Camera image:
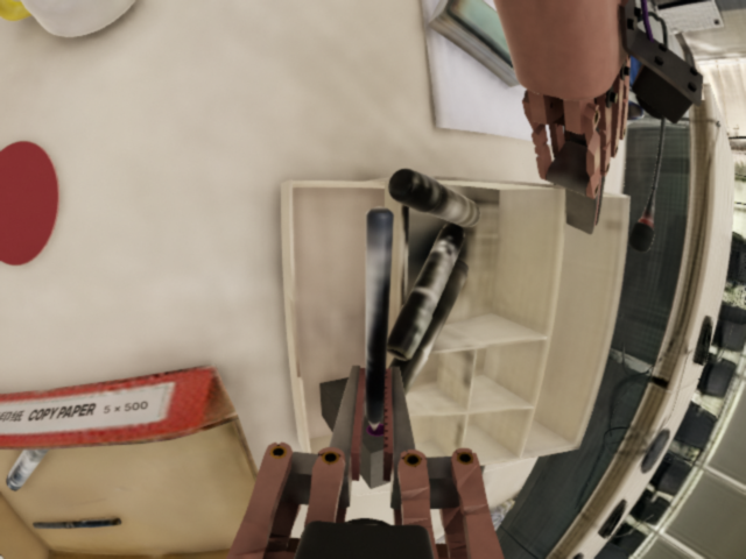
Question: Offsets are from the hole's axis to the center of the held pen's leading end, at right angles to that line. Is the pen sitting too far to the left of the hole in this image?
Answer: Yes
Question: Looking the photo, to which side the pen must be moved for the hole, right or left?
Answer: Right
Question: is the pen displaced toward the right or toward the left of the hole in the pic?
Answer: toward the left
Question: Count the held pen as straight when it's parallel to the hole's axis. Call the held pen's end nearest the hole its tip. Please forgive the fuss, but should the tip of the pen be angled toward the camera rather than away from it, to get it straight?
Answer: Yes
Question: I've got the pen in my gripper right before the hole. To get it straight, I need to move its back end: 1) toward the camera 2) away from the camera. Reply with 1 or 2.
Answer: 2
